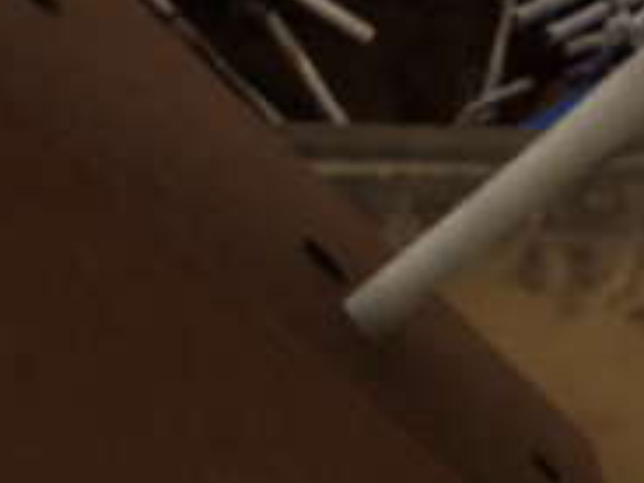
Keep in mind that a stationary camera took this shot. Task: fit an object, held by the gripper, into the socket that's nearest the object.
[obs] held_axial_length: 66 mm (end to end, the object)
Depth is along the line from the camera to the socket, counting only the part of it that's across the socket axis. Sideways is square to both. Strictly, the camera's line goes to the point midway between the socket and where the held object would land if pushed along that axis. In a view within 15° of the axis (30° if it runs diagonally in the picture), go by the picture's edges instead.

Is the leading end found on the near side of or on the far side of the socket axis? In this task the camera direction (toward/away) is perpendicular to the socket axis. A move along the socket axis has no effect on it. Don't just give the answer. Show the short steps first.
Leading end at (359, 321), socket at (325, 261)
Gap along the axis ≈ 1.0 mm
Pushed straight in, it lands at (351, 328)
Its miss has a component of 26.6 px to the near side
Scale that way ≈ 2.74 px/mm
Offset = 26.6 / 2.74 = 9.7 mm
Final answer: near side

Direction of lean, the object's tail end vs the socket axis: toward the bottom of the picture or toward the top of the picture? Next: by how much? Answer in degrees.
down, 3°

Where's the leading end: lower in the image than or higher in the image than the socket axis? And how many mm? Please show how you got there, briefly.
Leading end at (359, 321), socket at (325, 261)
Gap along the axis ≈ 1.0 mm
Pushed straight in, it lands at (351, 328)
Its miss has a component of 66.9 px toward the bottom of the picture
Scale that way ≈ 10.62 px/mm
Offset = 66.9 / 10.62 = 6.3 mm
Final answer: lower, 6.3 mm

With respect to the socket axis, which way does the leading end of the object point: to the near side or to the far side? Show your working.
If it were straight, the object would be seen about 74° from end-on
It's seen about 82° from end-on
Its tail end leans 82 - 74 = 8° to the far side, so its leading end points to the near side
Final answer: near side
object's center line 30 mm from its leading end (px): (602, 119)
